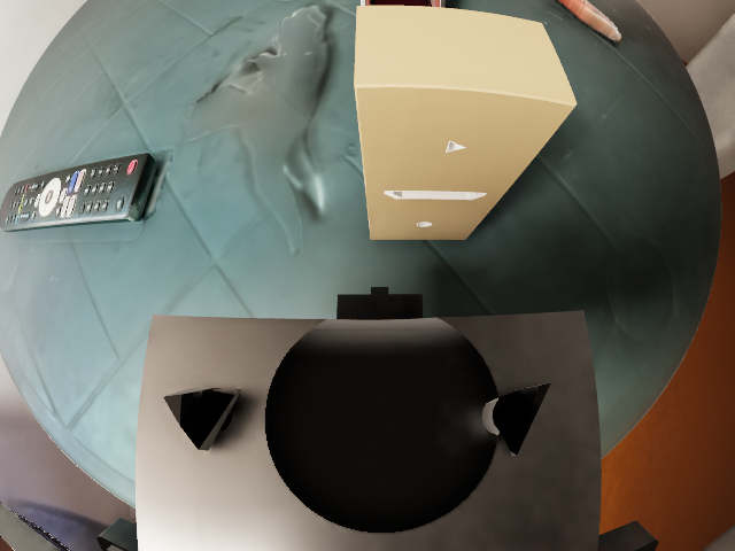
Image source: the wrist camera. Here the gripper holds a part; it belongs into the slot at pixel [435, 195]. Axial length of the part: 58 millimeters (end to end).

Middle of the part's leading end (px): [379, 287]
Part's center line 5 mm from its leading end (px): [379, 301]
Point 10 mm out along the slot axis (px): [437, 221]
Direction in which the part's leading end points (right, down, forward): [0.01, -0.94, 0.34]
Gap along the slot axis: 32.7 mm
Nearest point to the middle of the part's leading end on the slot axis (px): [440, 285]
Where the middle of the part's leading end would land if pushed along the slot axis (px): [379, 199]
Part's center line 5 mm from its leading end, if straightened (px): [379, 302]
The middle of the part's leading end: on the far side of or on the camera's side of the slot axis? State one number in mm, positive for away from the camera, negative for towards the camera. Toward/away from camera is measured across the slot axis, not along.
2.4
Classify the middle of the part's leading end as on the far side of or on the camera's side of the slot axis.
Far side
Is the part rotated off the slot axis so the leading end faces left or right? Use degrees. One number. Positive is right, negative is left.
-1
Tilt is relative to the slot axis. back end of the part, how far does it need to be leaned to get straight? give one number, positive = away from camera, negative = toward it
+10°
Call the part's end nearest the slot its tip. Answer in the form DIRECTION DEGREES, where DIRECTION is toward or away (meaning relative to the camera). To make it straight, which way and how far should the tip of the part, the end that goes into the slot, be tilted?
toward 10
